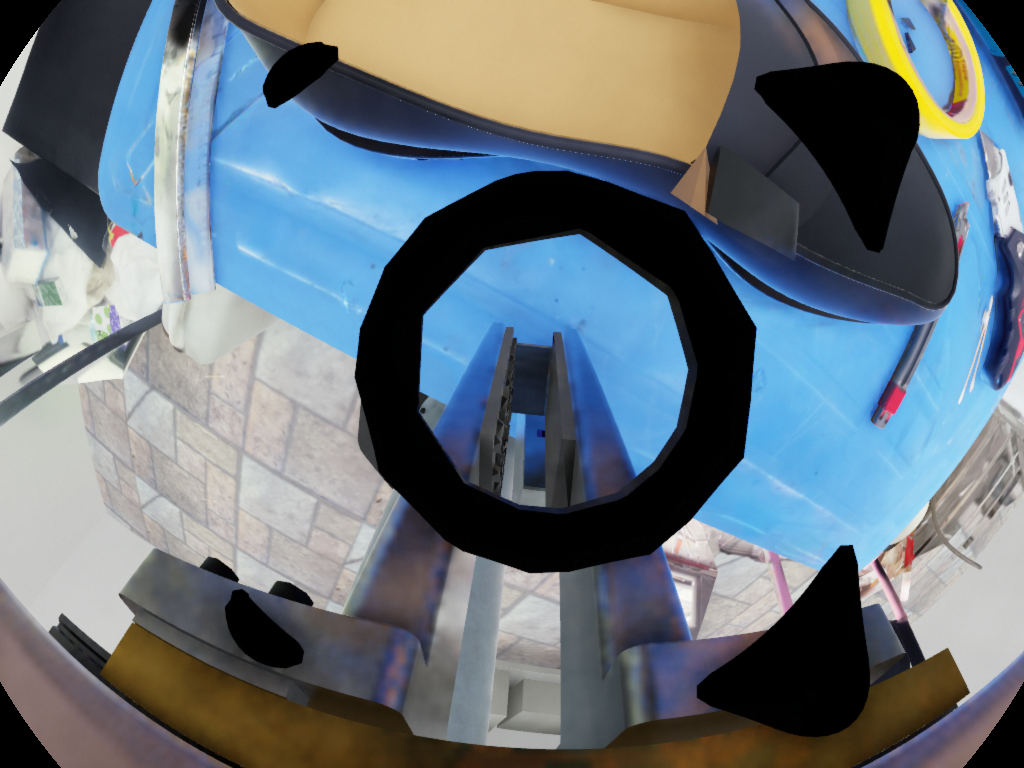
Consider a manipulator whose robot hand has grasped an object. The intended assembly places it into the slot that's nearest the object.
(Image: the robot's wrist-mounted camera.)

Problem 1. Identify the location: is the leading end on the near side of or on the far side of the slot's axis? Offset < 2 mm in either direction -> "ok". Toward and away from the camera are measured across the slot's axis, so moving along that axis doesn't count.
near side

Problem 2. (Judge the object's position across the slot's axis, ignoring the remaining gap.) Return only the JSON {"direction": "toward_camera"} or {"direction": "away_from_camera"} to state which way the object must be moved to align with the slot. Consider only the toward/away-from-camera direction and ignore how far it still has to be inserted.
{"direction": "away_from_camera"}

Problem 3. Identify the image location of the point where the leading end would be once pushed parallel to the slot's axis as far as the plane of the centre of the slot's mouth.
(522, 437)

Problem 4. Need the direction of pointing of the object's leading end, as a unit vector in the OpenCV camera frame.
[-0.07, 0.89, 0.46]

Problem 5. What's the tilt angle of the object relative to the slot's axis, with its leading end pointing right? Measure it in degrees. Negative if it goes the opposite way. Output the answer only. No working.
4

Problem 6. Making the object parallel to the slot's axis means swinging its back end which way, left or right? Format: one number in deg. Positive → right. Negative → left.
4

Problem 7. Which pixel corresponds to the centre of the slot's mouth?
(561, 436)

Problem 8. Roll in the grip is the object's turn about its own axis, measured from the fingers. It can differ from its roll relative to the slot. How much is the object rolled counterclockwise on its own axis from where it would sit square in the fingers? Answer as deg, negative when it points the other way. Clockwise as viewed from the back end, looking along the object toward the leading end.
-2

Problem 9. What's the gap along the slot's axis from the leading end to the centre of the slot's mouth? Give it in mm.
8 mm

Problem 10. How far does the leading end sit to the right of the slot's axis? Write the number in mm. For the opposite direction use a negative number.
-10

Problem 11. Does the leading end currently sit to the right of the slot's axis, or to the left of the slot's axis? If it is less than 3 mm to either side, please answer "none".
left

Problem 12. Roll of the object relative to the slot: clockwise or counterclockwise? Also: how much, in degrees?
clockwise, 3°

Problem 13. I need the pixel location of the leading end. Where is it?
(527, 414)
